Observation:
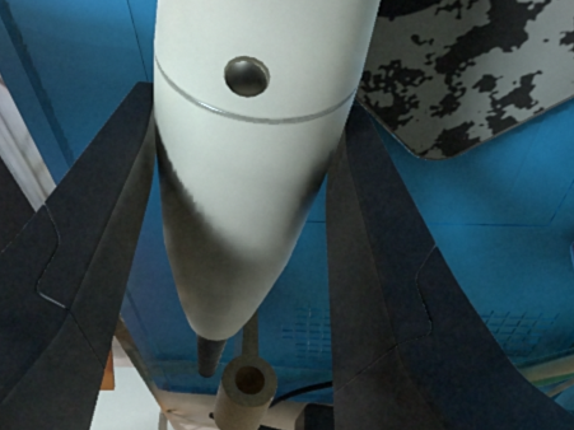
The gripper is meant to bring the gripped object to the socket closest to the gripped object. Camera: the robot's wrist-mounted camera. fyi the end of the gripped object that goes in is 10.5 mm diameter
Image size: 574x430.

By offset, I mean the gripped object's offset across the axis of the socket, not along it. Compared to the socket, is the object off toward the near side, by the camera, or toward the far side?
Toward the near side, 4.5 mm.

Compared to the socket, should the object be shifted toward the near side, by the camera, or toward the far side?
Toward the far side, 4.5 mm.

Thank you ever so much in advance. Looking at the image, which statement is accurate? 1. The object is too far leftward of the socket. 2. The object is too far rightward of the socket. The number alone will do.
1

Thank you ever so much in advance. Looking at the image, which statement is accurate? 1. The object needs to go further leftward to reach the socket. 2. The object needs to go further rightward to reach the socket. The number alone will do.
2

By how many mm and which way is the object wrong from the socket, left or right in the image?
16.4 mm left
